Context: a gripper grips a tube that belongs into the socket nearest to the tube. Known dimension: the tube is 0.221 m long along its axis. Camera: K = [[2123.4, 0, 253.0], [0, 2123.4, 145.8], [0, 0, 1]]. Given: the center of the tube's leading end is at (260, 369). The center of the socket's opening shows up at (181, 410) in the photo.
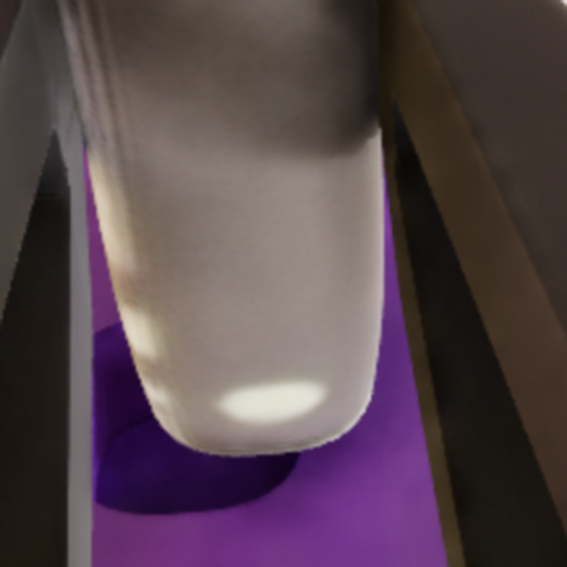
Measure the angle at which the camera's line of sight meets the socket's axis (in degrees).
19°

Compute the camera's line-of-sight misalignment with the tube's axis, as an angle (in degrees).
21°

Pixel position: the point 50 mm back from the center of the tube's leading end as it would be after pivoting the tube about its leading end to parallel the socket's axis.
(224, 88)

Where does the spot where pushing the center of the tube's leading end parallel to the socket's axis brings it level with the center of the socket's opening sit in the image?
(262, 382)

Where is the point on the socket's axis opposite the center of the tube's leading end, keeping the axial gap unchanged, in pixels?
(178, 398)

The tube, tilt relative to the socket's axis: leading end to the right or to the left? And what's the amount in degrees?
0°

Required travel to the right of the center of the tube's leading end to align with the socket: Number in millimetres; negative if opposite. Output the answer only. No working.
-7.0

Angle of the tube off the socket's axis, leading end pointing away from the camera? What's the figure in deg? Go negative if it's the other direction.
-1

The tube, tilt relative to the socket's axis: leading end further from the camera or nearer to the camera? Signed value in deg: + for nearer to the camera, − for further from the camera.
1

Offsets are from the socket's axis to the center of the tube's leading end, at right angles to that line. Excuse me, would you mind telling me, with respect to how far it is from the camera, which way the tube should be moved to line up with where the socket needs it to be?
Nearer the camera

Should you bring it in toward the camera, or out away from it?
In toward the camera
